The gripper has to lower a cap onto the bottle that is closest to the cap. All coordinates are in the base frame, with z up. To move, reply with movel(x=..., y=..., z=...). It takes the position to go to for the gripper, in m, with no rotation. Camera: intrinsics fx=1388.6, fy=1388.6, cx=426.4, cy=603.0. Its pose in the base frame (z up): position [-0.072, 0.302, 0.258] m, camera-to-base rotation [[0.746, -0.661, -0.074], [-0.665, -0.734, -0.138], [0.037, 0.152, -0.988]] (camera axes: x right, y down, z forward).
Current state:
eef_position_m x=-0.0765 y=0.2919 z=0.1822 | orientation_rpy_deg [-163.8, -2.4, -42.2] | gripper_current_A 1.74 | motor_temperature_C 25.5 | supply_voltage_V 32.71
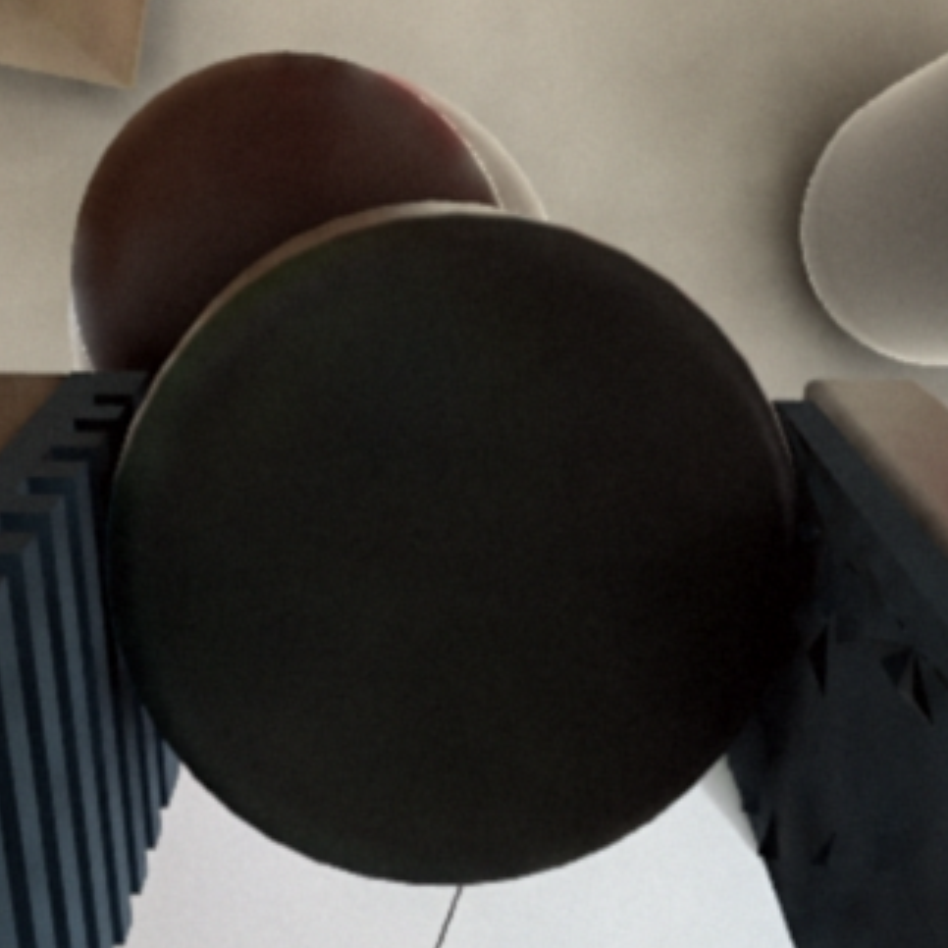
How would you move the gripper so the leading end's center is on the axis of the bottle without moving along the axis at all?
movel(x=-0.0743, y=0.3064, z=0.1822)
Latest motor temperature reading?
25.5 C
